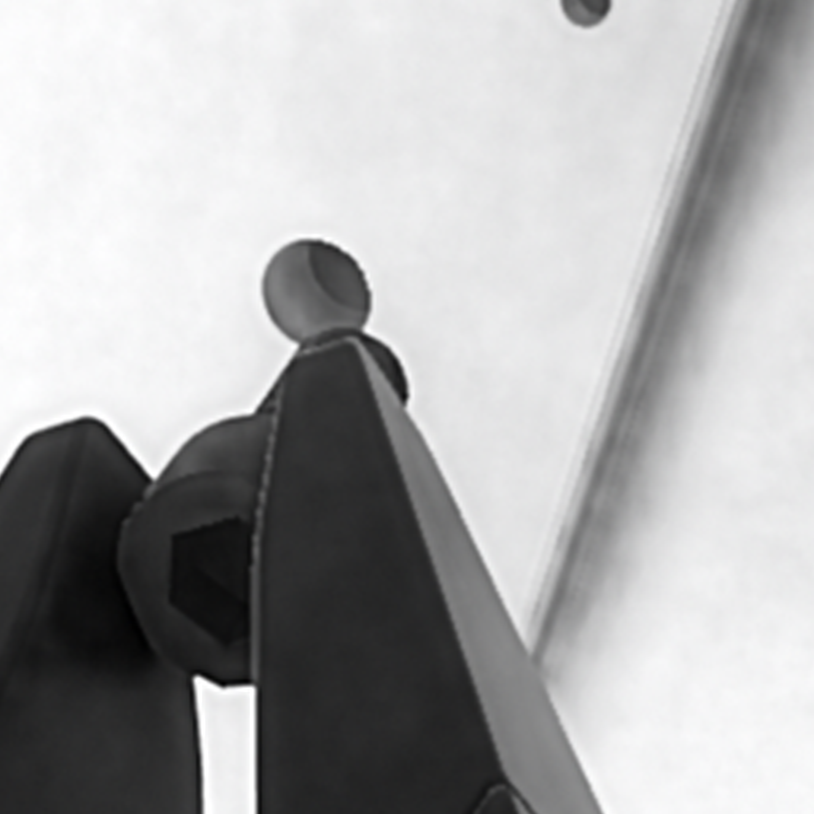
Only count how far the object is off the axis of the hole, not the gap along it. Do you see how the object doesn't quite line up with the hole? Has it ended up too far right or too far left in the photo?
It's ended up too far right.
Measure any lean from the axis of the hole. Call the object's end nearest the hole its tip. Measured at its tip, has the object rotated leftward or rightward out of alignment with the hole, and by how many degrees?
Leftward, 9.7°
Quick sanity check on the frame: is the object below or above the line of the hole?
Above
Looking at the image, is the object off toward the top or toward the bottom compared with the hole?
It's off toward the top of the image.
